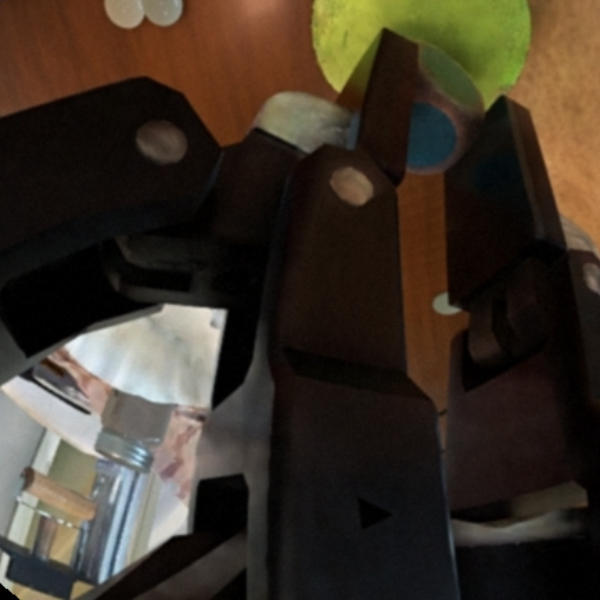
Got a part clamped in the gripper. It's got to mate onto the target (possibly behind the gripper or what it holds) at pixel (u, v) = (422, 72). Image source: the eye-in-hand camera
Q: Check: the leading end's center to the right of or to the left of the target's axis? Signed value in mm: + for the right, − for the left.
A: 0.5
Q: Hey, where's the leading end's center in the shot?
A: [424, 83]
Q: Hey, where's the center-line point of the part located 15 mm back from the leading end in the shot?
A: [424, 119]
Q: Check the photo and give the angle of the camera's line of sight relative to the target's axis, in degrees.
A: 27°
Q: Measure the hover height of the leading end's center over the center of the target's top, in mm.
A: 5.2 mm
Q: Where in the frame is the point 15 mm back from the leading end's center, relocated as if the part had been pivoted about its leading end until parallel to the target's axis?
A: [424, 119]
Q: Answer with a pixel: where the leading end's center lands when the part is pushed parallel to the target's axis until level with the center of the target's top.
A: [424, 73]
